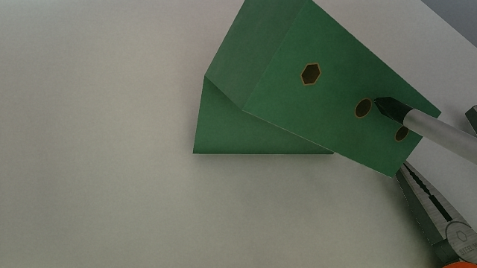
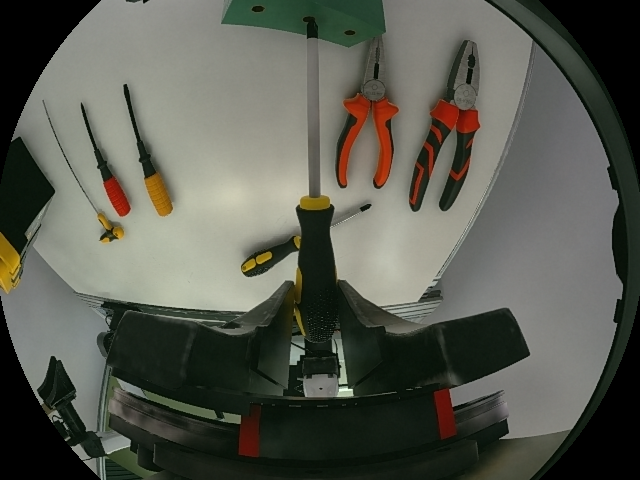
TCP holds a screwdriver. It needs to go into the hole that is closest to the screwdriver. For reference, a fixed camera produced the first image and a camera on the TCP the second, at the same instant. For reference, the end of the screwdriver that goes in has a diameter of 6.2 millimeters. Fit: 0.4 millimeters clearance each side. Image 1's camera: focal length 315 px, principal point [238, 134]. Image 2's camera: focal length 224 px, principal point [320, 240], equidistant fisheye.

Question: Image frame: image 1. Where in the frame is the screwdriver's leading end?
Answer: [375, 100]
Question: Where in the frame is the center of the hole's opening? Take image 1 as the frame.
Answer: [363, 108]
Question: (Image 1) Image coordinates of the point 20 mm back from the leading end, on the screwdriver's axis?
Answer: [426, 125]
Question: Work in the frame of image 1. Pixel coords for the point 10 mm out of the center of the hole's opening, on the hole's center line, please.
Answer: [385, 119]
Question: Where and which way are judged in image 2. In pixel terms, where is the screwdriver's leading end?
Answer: [312, 19]
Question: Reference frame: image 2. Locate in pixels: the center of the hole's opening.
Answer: [308, 19]
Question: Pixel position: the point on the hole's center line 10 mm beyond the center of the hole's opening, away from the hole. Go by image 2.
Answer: [309, 32]
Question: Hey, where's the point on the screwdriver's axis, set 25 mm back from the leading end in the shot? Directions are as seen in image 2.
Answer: [312, 56]
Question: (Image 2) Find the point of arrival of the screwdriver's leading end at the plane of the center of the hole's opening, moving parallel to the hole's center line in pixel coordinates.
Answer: [312, 15]
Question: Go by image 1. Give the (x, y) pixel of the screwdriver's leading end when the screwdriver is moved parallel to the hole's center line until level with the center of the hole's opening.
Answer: [369, 97]
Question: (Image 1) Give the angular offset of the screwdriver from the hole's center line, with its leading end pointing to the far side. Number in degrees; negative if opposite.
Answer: 0.0
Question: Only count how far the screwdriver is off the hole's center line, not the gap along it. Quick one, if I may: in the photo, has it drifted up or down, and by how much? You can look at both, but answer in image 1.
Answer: Up, 4 mm
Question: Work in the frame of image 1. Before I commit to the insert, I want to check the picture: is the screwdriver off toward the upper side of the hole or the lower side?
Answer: It's off toward the upper side in the picture.
